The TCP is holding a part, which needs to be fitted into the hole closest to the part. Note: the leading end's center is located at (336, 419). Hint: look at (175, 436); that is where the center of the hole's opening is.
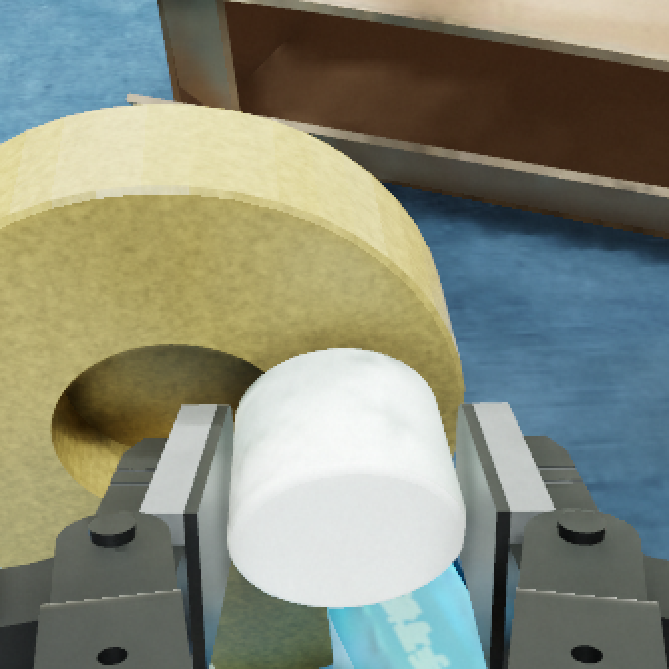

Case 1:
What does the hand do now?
Swing the part's tail end 2 degrees toward the camera, pivoting on its leading end. Shift the part 24.9 mm left and 5.2 mm away from the camera. Then guide it straight in.

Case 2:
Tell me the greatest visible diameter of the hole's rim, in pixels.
246 px

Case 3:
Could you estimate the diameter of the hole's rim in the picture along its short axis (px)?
170 px

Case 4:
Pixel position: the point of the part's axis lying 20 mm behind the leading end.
(346, 524)

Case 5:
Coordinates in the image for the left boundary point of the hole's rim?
(52, 442)

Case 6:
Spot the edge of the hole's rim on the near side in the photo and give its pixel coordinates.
(164, 344)

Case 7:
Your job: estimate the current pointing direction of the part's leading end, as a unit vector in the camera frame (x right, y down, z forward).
[-0.07, -0.72, 0.69]

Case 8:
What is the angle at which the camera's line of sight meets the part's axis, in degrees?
48 degrees

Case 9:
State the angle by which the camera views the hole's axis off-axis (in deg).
46 degrees

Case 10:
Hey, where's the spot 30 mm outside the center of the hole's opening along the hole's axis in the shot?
(172, 593)

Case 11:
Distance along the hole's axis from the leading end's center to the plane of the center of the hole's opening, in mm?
3.2 mm

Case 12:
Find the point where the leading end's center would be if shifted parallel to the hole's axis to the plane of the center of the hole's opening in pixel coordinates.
(334, 404)

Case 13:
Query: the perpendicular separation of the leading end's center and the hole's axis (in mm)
25.4 mm
